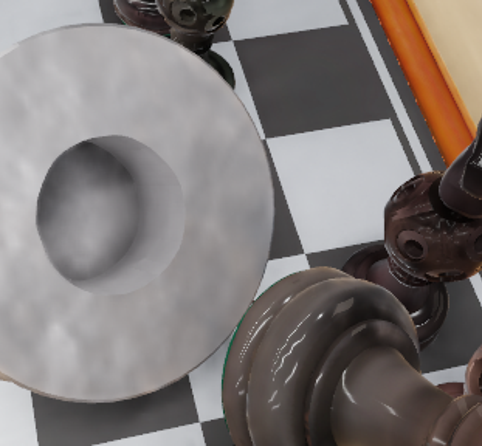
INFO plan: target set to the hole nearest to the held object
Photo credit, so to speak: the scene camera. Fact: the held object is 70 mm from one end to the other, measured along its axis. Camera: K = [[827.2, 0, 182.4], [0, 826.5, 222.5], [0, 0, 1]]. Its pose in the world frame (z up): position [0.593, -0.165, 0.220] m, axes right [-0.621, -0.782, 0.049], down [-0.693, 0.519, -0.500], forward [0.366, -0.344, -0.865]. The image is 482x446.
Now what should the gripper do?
Tilt the held object's back end 4° toward the top of the picture and 10° to the near side, pivoting on its leading end. Shift the held object 16 mm toward the top of the picture and 10 mm to the near side. Then slide it straight in.
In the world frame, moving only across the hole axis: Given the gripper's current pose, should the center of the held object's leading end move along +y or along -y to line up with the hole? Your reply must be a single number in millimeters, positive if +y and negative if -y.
-4
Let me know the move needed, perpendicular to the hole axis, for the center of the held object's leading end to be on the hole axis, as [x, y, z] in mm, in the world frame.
[14.7, -4.5, 11.9]
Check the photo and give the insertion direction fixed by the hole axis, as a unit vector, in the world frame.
[0.63, 0.00, -0.78]
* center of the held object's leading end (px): [302, 368]
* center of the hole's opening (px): [113, 214]
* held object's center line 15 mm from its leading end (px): [385, 406]
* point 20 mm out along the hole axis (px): [154, 219]
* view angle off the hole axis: 21°
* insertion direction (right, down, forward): [-0.43, -0.05, 0.90]
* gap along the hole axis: 57 mm
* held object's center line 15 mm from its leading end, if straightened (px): [372, 394]
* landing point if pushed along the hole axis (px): [140, 308]
